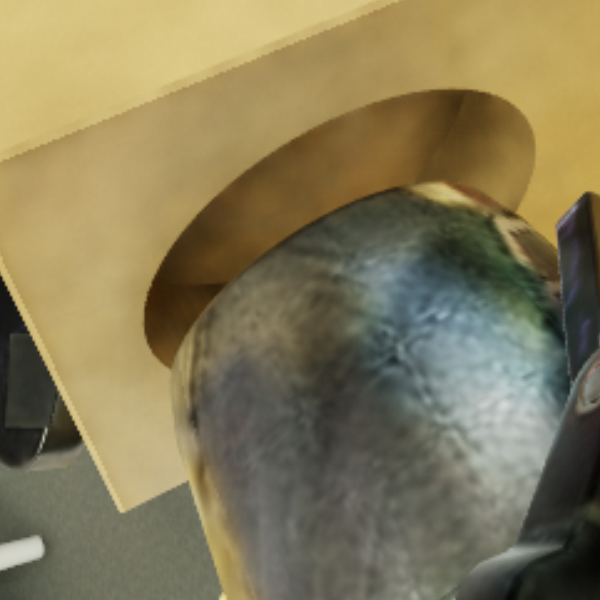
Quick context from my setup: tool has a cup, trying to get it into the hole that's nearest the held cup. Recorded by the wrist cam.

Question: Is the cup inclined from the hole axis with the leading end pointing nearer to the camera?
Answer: Yes
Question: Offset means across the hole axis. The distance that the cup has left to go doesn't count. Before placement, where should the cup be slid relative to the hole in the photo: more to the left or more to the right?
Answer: It should be slid more to the right.
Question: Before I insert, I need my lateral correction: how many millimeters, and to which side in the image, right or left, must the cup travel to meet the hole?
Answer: 6.3 mm, right
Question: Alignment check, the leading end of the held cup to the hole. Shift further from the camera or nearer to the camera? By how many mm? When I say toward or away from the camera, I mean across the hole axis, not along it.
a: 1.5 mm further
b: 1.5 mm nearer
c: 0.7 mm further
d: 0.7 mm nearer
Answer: b
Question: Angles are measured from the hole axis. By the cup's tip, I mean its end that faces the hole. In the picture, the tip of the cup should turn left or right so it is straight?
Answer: right
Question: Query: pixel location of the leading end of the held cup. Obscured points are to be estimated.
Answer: [334, 300]
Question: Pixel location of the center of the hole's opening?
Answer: [349, 247]
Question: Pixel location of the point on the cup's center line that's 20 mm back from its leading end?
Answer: [401, 406]
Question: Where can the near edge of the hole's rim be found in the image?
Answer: [289, 140]
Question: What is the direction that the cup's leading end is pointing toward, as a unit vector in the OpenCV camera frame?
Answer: [-0.51, -0.72, 0.48]
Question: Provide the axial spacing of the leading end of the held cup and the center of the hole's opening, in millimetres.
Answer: 5.8 mm
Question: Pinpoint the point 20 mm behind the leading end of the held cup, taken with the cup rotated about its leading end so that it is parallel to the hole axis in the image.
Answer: [396, 406]
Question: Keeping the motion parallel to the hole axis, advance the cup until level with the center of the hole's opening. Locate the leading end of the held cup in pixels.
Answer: [317, 272]
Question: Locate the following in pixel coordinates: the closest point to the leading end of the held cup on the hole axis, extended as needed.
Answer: [366, 276]
